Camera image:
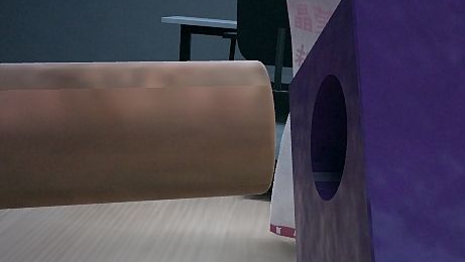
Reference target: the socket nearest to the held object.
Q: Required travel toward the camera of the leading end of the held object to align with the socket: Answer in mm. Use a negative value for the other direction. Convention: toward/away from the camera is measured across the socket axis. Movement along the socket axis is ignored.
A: -12.1

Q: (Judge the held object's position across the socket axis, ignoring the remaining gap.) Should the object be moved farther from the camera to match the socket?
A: Yes

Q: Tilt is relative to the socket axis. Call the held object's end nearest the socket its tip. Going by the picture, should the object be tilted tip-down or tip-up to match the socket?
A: tip-down

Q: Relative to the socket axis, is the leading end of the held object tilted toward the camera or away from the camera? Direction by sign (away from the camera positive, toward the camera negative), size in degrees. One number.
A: -2

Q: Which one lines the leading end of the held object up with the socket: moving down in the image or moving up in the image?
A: down

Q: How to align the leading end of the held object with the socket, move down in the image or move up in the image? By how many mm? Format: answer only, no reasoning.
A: 1.7 mm down
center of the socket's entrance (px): (327, 137)
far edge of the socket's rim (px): (310, 136)
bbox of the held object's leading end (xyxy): [253, 60, 277, 193]
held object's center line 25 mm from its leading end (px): (143, 131)
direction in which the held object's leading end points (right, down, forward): [0.97, -0.05, 0.25]
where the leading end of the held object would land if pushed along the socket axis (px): (343, 130)
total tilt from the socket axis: 4°
